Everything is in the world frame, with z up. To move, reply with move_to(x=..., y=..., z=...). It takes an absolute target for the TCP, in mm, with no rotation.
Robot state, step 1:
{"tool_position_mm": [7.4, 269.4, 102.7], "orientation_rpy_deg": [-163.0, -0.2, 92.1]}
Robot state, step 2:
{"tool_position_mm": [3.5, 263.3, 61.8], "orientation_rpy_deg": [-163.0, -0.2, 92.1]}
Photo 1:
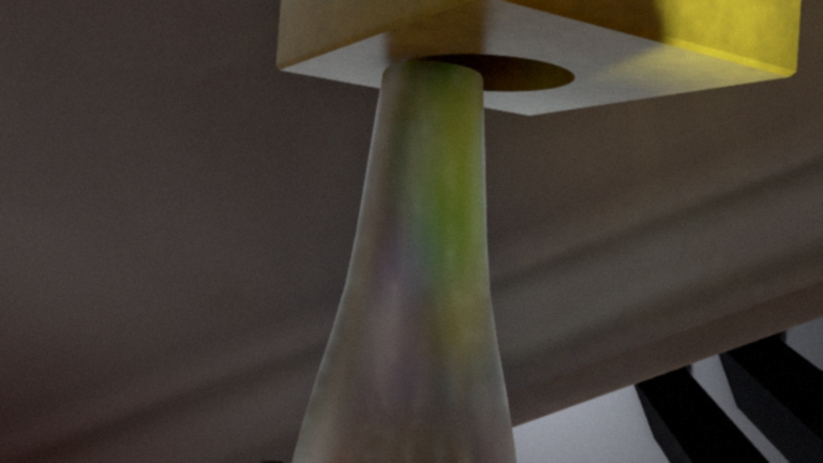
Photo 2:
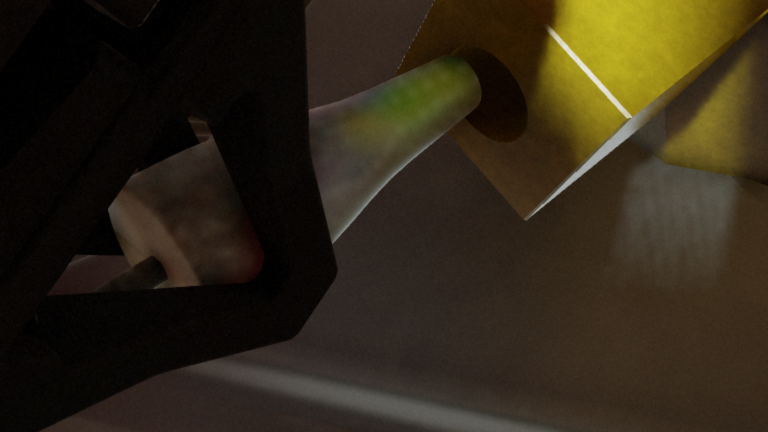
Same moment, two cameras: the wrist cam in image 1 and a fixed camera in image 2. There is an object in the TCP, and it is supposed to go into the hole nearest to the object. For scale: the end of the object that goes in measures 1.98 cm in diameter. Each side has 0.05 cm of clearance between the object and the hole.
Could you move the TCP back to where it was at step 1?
move_to(x=7.4, y=269.4, z=102.7)
